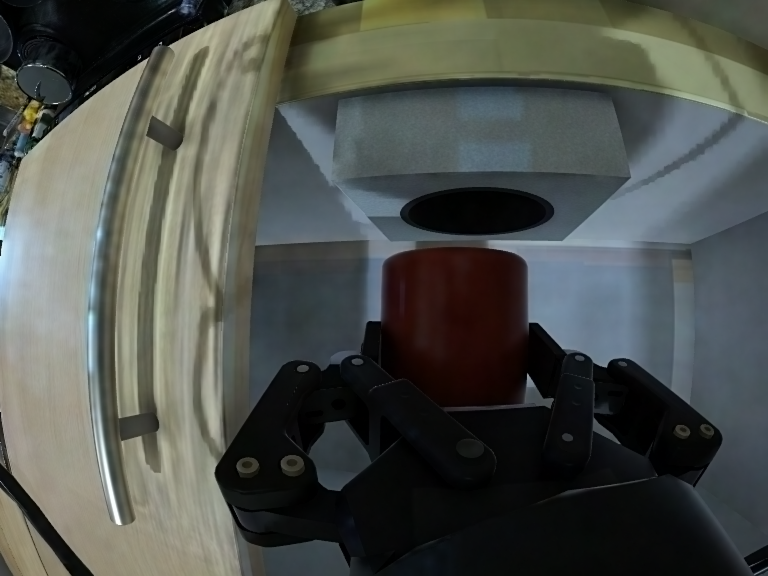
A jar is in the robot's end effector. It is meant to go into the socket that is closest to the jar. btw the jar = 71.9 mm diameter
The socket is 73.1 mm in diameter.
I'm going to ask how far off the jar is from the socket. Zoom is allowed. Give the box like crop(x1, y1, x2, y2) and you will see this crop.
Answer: crop(290, 40, 660, 410)
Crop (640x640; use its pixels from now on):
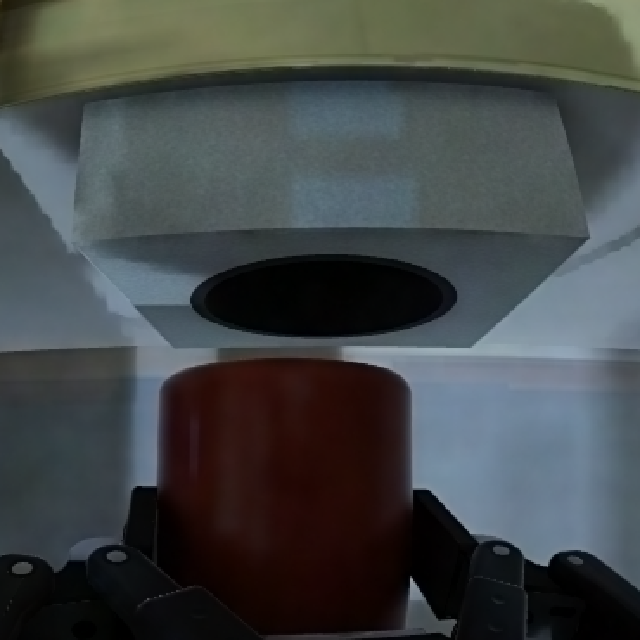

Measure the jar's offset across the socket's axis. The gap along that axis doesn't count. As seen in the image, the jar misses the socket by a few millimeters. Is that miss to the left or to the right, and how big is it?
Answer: To the left, 12.0 mm

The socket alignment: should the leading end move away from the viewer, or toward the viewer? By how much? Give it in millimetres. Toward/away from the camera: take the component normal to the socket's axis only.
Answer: away, 7.8 mm

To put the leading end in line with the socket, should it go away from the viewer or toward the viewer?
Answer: away
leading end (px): [284, 380]
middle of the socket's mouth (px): [323, 305]
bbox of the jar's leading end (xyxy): [164, 354, 404, 398]
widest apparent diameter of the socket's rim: 238 px
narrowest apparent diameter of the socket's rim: 75 px
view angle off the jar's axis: 79.9°
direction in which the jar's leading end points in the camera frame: [0.02, -1.00, 0.09]
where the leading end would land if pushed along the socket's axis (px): [283, 297]
